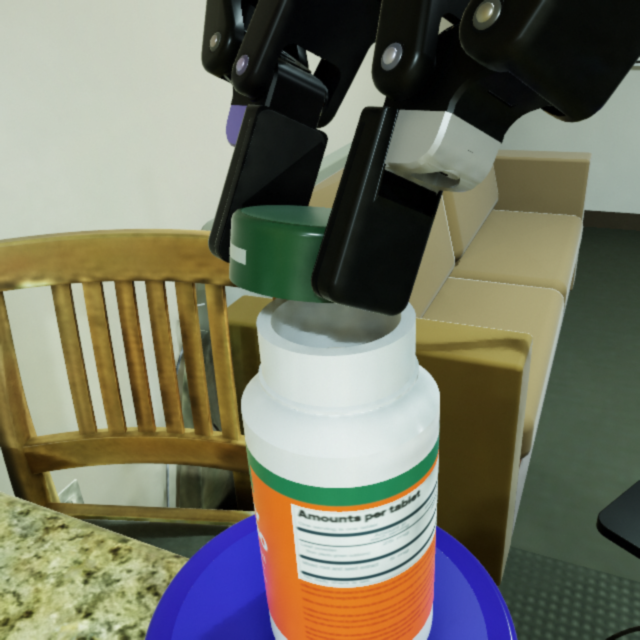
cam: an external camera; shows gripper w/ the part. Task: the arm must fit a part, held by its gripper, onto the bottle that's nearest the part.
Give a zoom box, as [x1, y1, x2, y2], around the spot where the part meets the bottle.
[180, 120, 490, 430]
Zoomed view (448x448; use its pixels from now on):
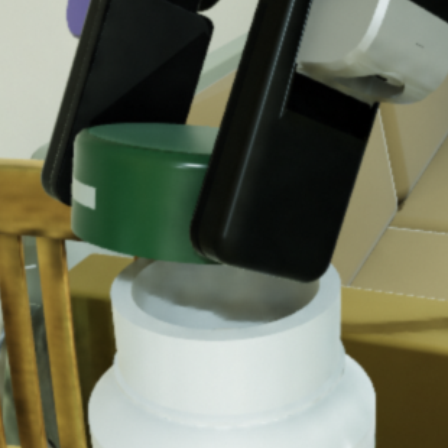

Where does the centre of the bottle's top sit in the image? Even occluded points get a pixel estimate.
(224, 283)

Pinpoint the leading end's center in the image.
(191, 232)

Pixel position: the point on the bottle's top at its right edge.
(340, 276)

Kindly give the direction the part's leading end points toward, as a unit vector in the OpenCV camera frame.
[-0.08, 0.96, 0.28]

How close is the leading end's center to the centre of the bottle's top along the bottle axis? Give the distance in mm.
9.3 mm

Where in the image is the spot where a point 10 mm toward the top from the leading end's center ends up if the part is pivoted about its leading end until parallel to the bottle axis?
(187, 173)

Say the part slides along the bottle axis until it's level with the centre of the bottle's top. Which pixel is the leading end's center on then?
(195, 284)

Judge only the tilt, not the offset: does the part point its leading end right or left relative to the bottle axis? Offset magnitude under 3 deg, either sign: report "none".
Left

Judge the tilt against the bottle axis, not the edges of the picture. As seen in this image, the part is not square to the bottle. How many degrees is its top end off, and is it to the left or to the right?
8 degrees, to the right

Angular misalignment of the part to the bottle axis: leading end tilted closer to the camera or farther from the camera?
Closer

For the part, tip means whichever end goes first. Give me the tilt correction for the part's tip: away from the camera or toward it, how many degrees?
Away from the camera, 10°
